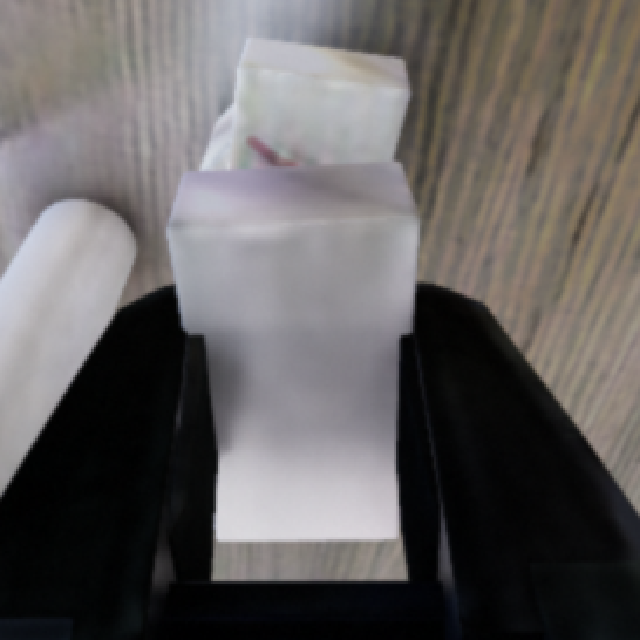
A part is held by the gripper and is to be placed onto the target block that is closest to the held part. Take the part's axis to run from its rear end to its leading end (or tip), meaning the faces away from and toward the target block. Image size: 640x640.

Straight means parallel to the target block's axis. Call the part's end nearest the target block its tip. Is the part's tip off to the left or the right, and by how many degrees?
The left, 3.8°
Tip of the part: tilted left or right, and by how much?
Left by 3.8°
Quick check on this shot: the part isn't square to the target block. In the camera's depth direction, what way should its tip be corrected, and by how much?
Toward the camera, 5.0°
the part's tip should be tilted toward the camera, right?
yes
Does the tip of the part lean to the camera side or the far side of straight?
It leans to the far side, by 5.0°.
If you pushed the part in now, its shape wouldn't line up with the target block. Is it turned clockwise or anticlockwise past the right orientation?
It's turned anticlockwise past it.
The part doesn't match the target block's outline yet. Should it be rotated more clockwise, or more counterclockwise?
It should be rotated more clockwise.
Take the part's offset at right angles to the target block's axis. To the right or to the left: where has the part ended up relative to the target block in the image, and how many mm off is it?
To the right, 1 mm
